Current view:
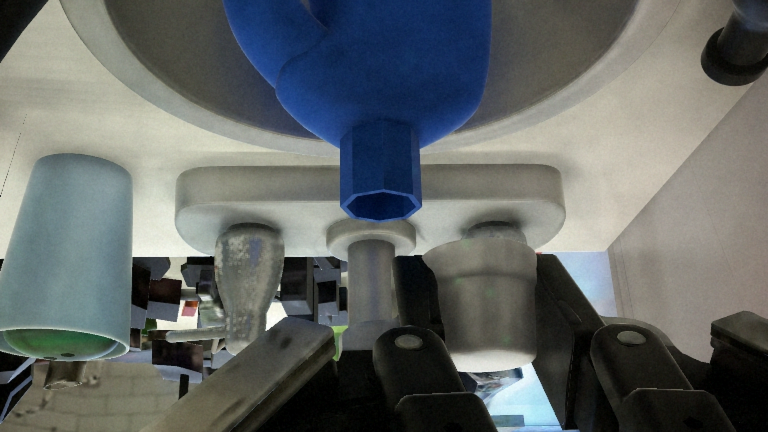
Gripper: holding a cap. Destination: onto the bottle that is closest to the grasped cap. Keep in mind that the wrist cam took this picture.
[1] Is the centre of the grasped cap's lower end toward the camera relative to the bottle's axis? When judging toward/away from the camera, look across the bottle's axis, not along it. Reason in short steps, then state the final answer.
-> Leading end at (477, 258), bottle at (381, 207)
Gap along the axis ≈ 19.4 mm
Pushed straight on, it lands at (471, 179)
Its miss has a component of 22.3 px toward the camera
Scale that way ≈ 1.78 px/mm
Offset = 22.3 / 1.78 = 12.5 mm
Final answer: yes
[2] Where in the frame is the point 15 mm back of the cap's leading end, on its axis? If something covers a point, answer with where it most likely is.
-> (482, 324)
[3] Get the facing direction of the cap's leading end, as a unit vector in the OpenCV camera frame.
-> [-0.02, -0.91, 0.41]
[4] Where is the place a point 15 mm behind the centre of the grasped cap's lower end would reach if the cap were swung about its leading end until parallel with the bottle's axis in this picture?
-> (483, 325)
